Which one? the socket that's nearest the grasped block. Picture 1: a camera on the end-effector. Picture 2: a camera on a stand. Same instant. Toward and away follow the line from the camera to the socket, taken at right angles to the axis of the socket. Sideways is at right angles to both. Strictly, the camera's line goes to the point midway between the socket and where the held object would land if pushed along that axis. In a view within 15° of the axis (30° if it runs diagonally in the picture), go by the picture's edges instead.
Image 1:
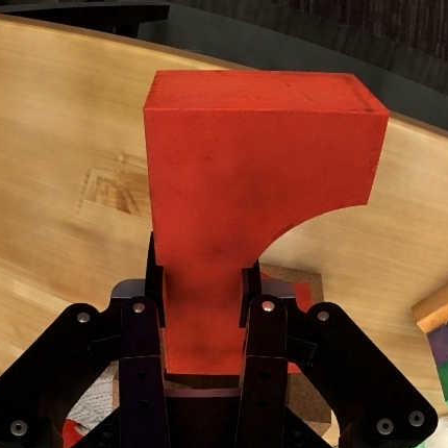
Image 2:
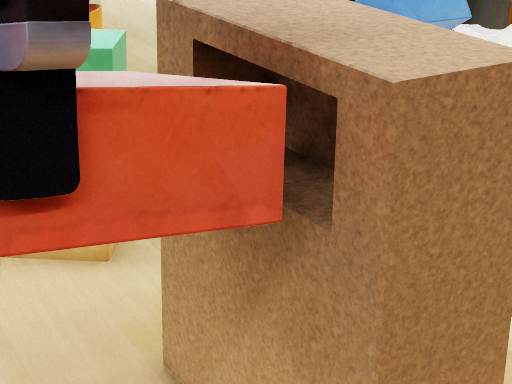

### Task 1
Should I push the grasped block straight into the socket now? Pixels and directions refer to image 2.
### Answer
Not yet. Tilt the grasped block's back end 6° down in the image and 9° away from the camera, pivoting on its leading end. Roll it 10° clockwise, as seen from its back end. Then guide it straight in.
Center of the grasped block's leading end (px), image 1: (235, 347)
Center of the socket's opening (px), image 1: (228, 368)
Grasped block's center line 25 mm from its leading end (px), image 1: (239, 322)
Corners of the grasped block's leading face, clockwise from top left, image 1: (172, 320), (296, 320), (304, 372), (166, 373)
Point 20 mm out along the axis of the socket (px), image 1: (235, 347)
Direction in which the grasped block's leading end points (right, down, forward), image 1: [0.04, 0.87, 0.49]
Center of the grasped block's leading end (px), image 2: (198, 140)
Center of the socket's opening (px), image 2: (257, 128)
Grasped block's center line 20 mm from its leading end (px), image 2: (140, 143)
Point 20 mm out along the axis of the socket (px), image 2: (198, 139)
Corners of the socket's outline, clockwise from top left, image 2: (192, 38), (337, 98), (331, 233), (193, 153)
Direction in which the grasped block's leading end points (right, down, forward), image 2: [0.76, -0.07, 0.64]
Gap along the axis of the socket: 20 mm
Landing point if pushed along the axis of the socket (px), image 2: (257, 129)
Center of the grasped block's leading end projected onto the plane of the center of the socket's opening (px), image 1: (228, 367)
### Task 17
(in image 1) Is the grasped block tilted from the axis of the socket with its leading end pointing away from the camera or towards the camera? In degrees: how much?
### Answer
10° away
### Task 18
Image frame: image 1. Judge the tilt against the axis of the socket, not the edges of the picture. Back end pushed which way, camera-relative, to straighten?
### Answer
Away from the camera.
